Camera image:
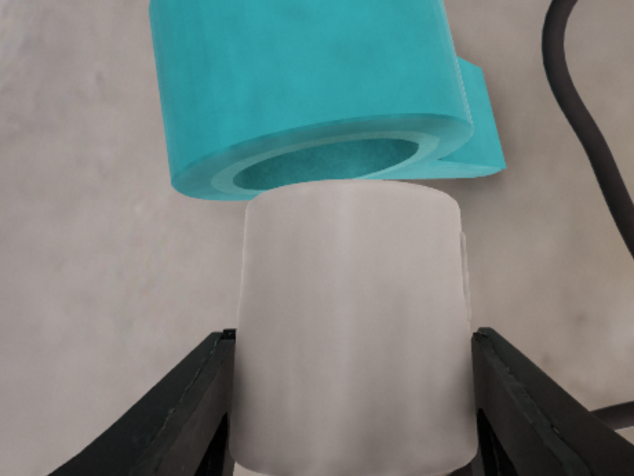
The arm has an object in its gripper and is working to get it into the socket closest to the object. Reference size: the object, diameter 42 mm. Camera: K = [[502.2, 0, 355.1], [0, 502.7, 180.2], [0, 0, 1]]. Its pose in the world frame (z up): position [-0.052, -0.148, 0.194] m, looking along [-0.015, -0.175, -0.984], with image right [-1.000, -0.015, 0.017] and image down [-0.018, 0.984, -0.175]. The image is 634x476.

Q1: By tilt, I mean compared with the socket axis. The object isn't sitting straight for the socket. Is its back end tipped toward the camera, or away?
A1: Toward
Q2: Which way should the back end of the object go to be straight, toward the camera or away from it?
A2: Away from the camera, by 8°.
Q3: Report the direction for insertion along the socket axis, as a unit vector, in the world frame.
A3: [0.20, -0.98, 0.00]
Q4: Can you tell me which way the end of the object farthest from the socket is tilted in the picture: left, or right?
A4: Left
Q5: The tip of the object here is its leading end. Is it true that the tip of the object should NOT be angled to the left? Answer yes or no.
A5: no
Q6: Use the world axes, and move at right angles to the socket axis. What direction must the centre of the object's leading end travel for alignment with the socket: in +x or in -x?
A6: +x
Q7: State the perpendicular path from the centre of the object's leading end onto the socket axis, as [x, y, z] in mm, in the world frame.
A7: [3.5, 0.7, -21.4]
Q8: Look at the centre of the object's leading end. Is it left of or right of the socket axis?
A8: right
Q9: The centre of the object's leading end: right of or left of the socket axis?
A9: right
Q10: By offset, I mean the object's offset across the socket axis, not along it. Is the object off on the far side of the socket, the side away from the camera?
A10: No
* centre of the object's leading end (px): x=352, y=208
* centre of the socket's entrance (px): x=327, y=167
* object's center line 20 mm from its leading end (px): x=353, y=313
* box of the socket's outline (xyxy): [232, 138, 418, 190]
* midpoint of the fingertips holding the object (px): x=353, y=356
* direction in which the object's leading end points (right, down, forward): [0.00, -0.95, 0.30]
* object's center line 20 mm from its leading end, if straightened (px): x=372, y=310
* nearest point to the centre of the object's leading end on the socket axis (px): x=337, y=222
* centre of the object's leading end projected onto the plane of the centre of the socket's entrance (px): x=340, y=143
